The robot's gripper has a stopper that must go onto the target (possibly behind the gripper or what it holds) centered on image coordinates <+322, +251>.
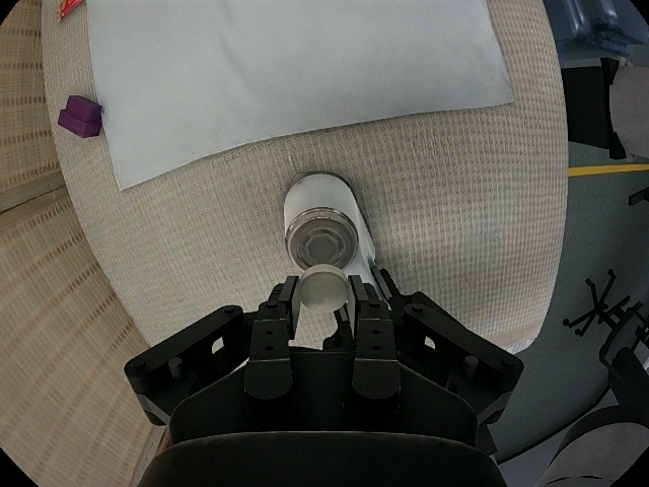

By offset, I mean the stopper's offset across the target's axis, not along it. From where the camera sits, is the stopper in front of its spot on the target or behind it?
behind
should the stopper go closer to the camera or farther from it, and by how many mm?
closer to the camera, 6.9 mm
